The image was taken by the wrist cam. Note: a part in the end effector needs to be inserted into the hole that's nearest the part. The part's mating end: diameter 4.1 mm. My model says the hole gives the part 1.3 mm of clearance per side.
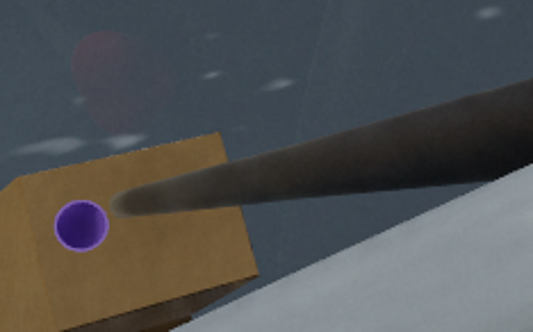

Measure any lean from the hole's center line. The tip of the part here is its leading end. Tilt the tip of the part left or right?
Left
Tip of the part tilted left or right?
Right
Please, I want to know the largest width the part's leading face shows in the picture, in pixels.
29 px
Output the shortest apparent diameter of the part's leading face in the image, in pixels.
27 px
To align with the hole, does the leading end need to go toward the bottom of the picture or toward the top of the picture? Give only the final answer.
Up
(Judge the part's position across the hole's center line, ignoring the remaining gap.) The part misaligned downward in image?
Yes
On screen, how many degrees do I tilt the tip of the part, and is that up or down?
12.4°, down
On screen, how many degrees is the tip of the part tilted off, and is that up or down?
12.4°, up
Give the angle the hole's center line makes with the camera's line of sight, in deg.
21.4°
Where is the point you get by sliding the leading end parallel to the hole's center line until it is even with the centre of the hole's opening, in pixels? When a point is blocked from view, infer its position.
(63,247)
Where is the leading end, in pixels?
(121,204)
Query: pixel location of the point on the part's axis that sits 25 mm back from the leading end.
(171,195)
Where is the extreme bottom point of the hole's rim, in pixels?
(76,248)
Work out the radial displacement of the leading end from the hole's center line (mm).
3.9 mm
